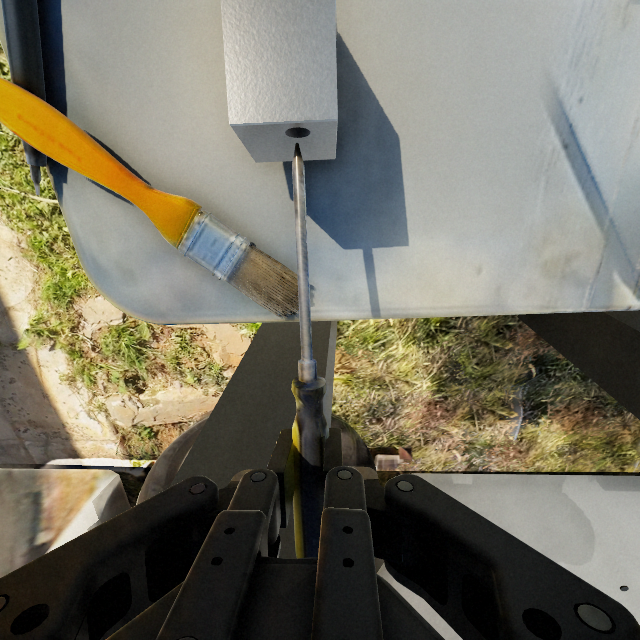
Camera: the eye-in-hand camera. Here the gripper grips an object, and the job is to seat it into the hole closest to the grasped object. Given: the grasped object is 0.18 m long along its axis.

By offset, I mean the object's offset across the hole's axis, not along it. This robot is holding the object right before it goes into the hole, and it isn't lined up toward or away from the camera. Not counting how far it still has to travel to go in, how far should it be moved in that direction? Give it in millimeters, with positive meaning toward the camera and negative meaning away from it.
+6 mm

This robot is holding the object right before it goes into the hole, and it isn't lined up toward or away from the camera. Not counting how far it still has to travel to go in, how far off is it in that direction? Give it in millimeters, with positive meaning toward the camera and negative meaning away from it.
-6 mm

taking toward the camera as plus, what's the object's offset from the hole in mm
-6 mm
